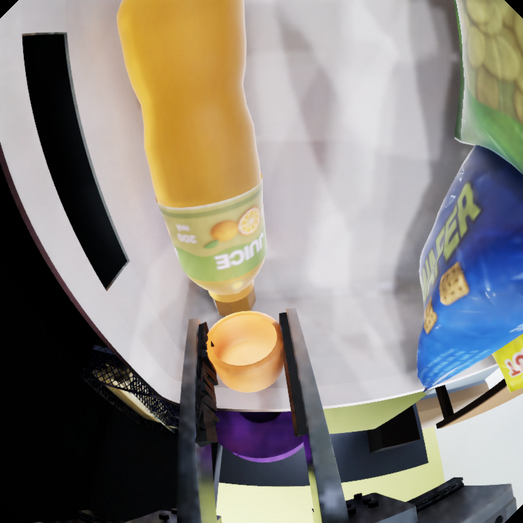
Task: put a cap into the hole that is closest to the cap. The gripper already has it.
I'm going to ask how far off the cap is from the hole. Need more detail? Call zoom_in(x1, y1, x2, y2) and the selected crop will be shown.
zoom_in(180, 290, 330, 440)
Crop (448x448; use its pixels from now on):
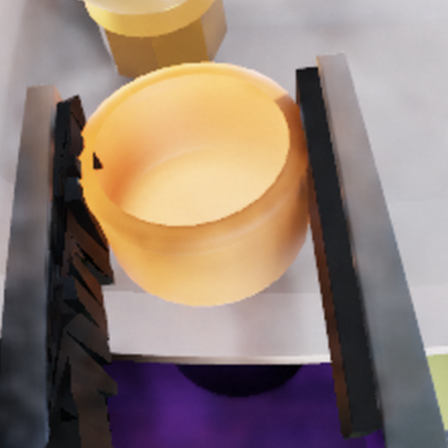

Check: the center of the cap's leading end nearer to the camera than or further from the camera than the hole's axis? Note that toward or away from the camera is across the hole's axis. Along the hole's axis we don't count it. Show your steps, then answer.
Leading end at (210, 223), hole at (239, 326)
Gap along the axis ≈ 53.4 mm
Pushed straight in, it lands at (240, 336)
Its miss has a component of 9.8 px nearer to the camera
Scale that way ≈ 4.28 px/mm
Offset = 9.8 / 4.28 = 2.3 mm
Final answer: Nearer

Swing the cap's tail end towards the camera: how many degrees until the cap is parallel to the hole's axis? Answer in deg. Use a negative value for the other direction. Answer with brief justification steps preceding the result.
Leading end at (210, 223)
10 mm back along its center line: (199, 184)
If it were straight, that would be at (201, 191)
The difference has a component of 7.0 px further from the camera
At about 6.04 px/mm, that's 7.0 / 6.04 = 1.2 mm
Its tail end leans asin(1.2 / 10) = 7° that way, so its leading end points nearer to the camera
Final answer: 7

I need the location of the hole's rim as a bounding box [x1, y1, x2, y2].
[165, 260, 315, 396]

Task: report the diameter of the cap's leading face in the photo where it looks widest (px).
198 px

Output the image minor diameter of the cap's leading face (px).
159 px

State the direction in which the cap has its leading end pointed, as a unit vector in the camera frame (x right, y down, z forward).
[0.11, 0.84, 0.53]

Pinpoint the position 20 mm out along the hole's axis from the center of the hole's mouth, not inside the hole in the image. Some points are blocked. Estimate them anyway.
(230, 292)

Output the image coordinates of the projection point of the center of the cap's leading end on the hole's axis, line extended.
(210, 210)
